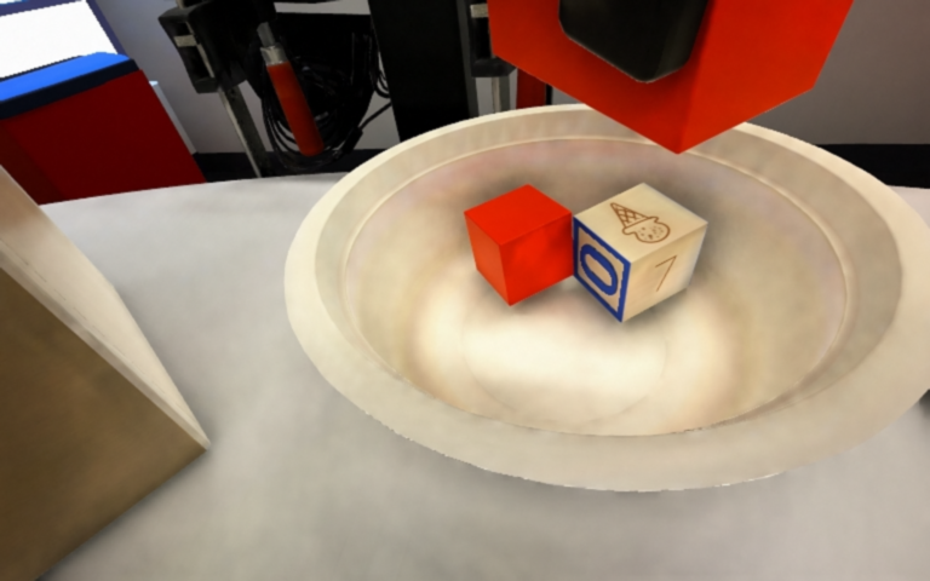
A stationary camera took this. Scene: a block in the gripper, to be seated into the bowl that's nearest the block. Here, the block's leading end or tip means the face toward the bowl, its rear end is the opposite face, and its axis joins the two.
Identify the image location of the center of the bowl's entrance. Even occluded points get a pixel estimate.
(566, 199)
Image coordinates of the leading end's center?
(622, 69)
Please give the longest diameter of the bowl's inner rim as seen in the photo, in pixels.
586 px
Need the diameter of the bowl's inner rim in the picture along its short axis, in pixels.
323 px
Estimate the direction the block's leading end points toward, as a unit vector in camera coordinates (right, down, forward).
[0.17, 0.63, 0.76]
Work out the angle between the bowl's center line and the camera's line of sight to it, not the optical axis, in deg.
59.8 degrees
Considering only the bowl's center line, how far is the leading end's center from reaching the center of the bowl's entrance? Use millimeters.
34 mm
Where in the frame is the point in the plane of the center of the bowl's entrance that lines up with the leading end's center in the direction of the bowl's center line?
(603, 212)
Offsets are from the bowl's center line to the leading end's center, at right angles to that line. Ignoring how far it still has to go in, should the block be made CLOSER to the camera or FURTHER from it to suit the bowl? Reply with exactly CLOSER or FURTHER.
FURTHER
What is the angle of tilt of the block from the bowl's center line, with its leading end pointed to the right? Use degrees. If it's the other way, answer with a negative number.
1.1
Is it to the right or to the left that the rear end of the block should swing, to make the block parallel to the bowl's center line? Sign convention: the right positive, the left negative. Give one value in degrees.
1.1
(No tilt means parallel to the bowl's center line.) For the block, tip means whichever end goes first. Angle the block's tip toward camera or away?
toward
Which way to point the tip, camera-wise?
Toward the camera.
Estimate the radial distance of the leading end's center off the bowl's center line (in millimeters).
12 mm
